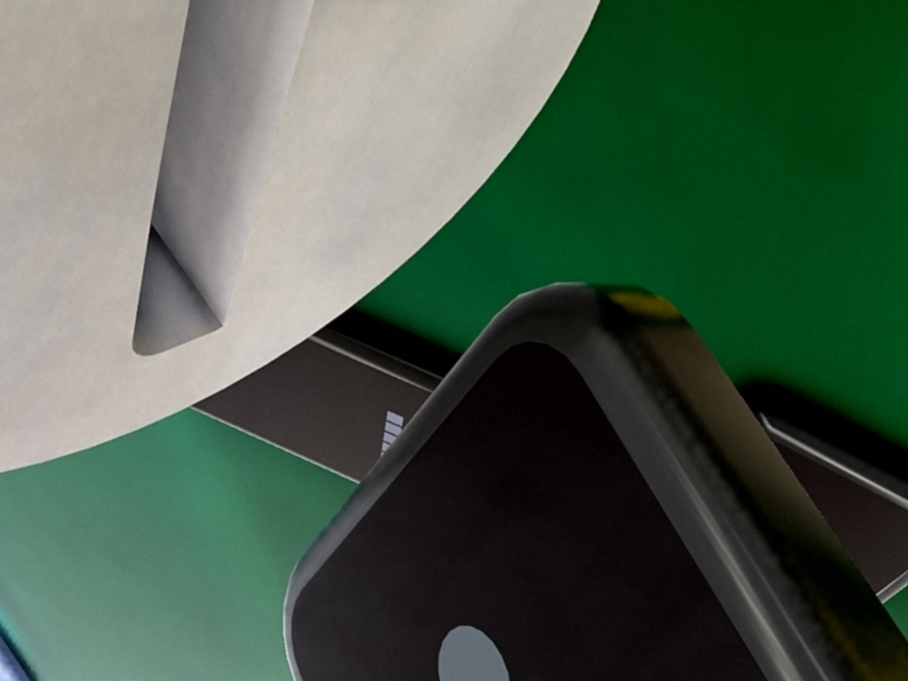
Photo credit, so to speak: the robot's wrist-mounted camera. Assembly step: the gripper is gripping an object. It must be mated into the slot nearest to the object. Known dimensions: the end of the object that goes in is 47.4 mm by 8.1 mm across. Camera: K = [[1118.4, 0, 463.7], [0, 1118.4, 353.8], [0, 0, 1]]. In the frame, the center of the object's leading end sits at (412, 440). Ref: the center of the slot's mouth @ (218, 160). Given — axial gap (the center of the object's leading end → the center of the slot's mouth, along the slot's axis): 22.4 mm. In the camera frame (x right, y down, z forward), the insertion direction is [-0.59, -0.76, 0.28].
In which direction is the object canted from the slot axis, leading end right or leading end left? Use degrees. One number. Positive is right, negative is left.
8
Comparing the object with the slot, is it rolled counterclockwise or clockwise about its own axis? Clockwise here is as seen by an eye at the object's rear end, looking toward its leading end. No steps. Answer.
Clockwise
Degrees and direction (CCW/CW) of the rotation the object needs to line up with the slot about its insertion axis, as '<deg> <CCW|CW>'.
14 CCW
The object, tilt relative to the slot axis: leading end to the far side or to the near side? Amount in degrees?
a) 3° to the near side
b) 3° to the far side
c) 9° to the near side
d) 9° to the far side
d
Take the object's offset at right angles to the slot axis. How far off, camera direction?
11 mm too far from the camera.
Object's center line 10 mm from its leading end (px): (471, 554)
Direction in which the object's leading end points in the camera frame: [-0.44, -0.79, 0.43]
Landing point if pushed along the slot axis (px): (254, 225)
